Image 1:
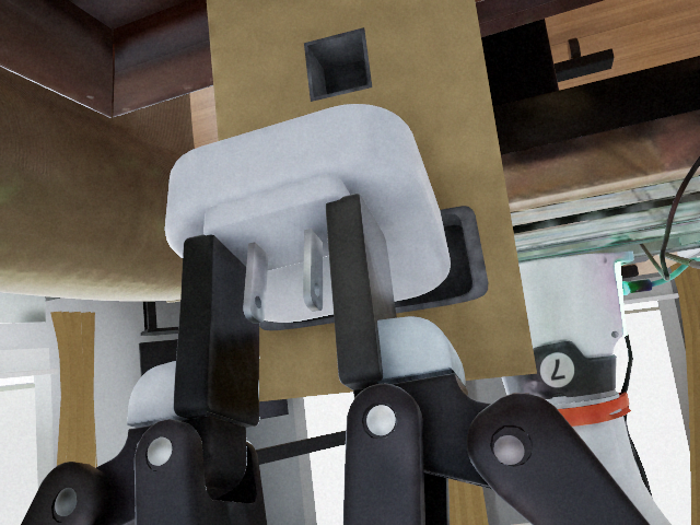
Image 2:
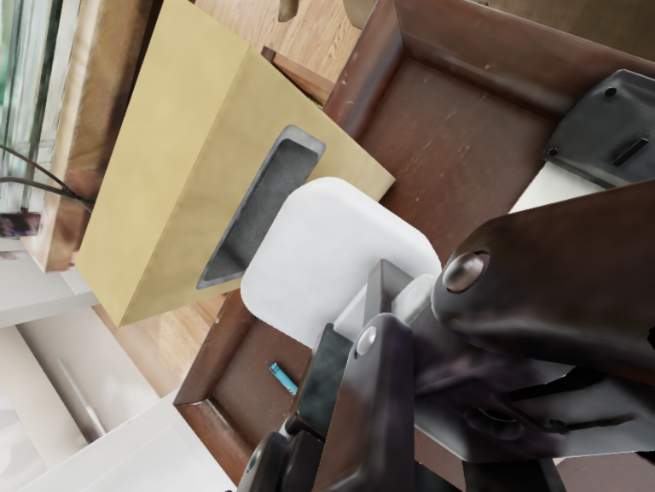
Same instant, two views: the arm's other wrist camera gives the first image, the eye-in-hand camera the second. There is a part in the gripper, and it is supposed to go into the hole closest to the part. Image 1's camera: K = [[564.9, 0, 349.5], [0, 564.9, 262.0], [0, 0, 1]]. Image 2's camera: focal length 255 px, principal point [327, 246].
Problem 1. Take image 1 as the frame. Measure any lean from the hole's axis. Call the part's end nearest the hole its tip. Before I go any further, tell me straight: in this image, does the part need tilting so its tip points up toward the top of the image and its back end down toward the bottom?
Yes
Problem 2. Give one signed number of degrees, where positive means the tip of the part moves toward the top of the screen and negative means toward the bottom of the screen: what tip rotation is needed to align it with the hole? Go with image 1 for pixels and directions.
19
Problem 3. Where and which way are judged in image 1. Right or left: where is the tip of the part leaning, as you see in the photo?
right
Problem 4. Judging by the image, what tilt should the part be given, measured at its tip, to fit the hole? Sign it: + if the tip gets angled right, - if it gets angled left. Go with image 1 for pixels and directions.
-5°
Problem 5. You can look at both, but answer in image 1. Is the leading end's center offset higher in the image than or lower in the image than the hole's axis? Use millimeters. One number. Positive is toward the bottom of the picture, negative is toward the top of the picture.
3.7
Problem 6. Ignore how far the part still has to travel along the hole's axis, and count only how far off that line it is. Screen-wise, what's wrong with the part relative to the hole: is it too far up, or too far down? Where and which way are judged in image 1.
It's too far down on the screen.
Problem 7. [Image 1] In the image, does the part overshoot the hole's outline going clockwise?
No.
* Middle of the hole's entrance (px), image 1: [362, 270]
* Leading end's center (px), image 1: [352, 279]
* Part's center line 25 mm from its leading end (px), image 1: [322, 240]
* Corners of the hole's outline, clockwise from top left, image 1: [262, 246], [461, 211], [474, 298], [269, 326]
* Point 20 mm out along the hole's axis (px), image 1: [345, 263]
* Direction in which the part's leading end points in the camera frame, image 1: [0.32, 0.43, 0.84]
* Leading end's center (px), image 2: [271, 232]
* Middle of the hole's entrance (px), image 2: [259, 218]
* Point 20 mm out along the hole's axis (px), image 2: [293, 251]
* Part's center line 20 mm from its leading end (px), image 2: [316, 262]
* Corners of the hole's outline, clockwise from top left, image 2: [283, 134], [320, 154], [244, 271], [197, 283]
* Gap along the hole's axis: 9.9 mm
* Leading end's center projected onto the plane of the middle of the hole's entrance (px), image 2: [254, 216]
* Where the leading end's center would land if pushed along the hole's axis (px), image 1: [360, 282]
